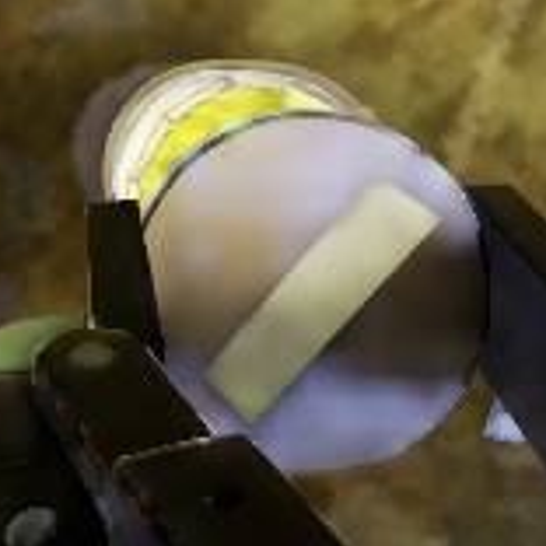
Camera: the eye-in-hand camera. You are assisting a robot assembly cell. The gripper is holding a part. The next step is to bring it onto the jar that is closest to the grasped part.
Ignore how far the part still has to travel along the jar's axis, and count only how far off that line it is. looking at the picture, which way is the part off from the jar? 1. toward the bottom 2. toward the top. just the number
1
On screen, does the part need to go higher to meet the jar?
Yes
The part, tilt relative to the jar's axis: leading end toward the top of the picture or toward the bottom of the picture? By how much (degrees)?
Down, 2°
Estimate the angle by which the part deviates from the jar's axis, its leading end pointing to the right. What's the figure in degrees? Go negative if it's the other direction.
3
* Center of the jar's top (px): (273, 217)
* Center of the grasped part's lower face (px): (298, 279)
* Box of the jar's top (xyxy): [130, 73, 414, 360]
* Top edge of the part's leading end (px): (297, 106)
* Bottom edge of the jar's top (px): (273, 363)
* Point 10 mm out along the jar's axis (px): (289, 226)
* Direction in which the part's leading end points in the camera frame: [-0.01, 0.01, 1.00]
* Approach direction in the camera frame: [-0.07, -0.02, 1.00]
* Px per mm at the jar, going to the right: 7.3
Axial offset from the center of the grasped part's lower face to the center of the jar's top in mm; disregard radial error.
Hard to tell from nearly end-on: roughly 0 to 16 mm. A look from the side would settle it.
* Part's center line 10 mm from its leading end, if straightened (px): (315, 292)
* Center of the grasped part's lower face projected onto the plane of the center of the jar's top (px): (291, 274)
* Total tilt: 4°
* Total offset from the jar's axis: 8.2 mm
